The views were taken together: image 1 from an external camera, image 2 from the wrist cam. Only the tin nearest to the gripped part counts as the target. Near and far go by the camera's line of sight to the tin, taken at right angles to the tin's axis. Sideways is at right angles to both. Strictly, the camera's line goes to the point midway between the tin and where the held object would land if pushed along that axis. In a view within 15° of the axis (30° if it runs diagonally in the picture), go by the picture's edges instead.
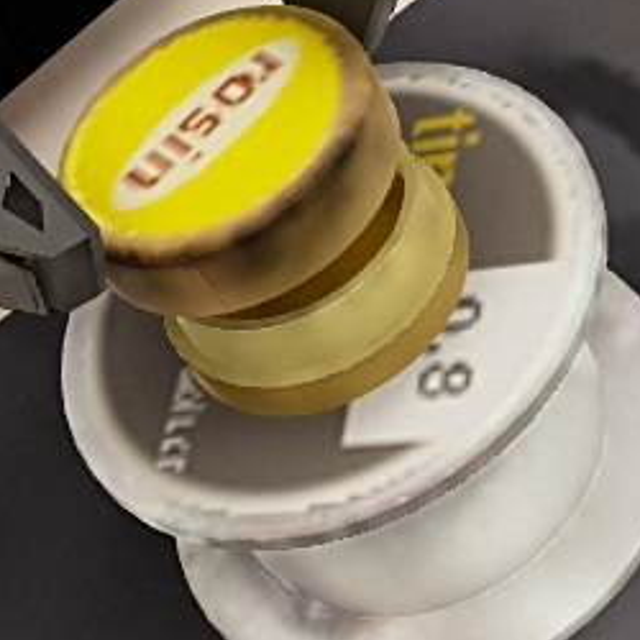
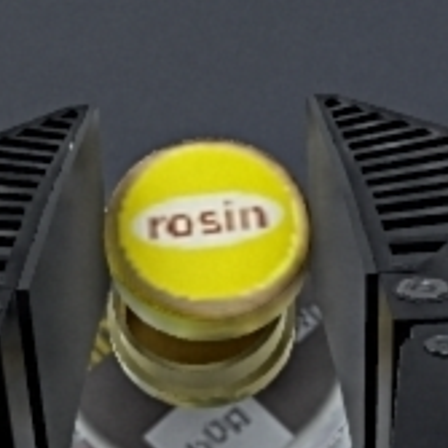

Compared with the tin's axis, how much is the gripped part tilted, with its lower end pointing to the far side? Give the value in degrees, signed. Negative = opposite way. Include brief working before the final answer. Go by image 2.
If it were straight, the gripped part would be seen about 29° from end-on
It's seen about 29° from end-on
Its top leans 29 - 29 = 0°
So: 0

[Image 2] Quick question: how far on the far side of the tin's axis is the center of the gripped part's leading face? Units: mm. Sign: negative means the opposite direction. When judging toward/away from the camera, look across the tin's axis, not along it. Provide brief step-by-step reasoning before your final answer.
Image 2: lower end at x=209, y=248, tin at x=198, y=292
Image 1: lower end at x=242, y=180, tin at x=280, y=214
Let g be the gap along the axis, d the offset away from image 2's camera, and s the offset to the right in image 2
s ≈ 2.4 mm
In image 2 it looks 6.2 mm out along the axis: 0.46 g + 0.89 d - 0.01 s = 6.2
In image 1 it looks 4.3 mm out along the axis: 0.74 g - 0.63 d - 0.23 s = 4.3
Solving: g = 8.7 mm, d = 2.5 mm
So: 2.5

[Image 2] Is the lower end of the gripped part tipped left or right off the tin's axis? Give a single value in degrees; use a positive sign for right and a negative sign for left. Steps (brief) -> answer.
Lower end at x=209, y=248
10 mm back along its center line: x=206, y=214
If it were straight, that would be at x=205, y=213
The difference has a component of 1.3 px right
At about 7.12 px/mm, that's 1.3 / 7.12 = 0.2 mm
Its top leans asin(0.2 / 10) = 1° that way, so its lower end points left
So: -1
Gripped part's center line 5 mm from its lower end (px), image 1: x=219, y=143
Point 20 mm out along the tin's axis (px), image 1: x=194, y=66
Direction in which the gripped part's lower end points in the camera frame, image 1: [0.40, 0.67, 0.62]
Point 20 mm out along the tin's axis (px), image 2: x=189, y=226
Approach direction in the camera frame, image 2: [0.02, 0.45, 0.89]
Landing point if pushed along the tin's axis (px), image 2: x=212, y=275
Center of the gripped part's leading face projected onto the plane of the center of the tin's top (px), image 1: x=279, y=242

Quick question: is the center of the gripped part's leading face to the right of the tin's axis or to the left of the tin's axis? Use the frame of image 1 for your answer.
Left
